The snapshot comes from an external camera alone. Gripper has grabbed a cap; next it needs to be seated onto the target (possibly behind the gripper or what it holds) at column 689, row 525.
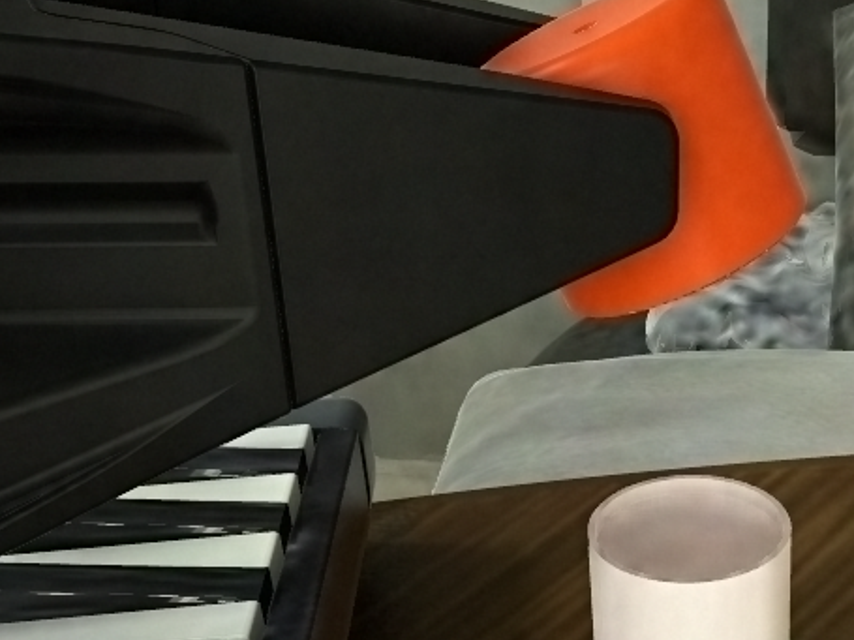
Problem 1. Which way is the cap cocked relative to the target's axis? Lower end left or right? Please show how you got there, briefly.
Lower end at [685, 250]
20 mm back along its center line: [599, 59]
If it were straight, that would be at [681, 43]
The difference has a component of 82.6 px left
At about 10.86 px/mm, that's 82.6 / 10.86 = 7.6 mm
Its top leans asin(7.6 / 20) = 22° that way, so its lower end points right
Answer: Right

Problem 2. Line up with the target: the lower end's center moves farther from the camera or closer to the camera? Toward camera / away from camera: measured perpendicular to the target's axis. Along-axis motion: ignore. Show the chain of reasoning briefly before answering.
Lower end at [685, 250], target at [689, 525]
Gap along the axis ≈ 33.4 mm
Pushed straight on, it lands at [691, 534]
Its miss has a component of 8.9 px closer to the camera
Scale that way ≈ 4.77 px/mm
Offset = 8.9 / 4.77 = 1.9 mm
Answer: Farther

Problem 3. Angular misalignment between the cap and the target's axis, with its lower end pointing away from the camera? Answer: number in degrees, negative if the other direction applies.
-2

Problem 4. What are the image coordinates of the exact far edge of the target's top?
[688, 474]

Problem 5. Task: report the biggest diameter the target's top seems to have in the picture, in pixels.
205 px

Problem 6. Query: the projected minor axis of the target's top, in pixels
109 px

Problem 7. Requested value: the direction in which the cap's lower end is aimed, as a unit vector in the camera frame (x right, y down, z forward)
[0.39, 0.80, 0.46]

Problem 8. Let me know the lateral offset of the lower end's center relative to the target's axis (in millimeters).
1.9 mm
